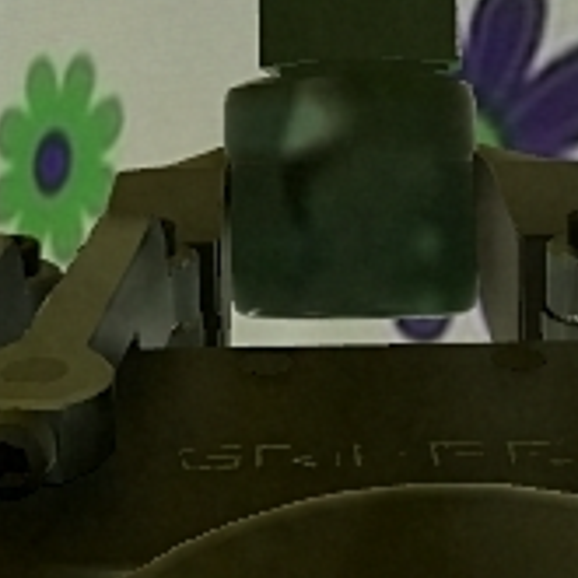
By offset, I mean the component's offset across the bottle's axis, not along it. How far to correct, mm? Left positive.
-2 mm
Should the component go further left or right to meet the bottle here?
right
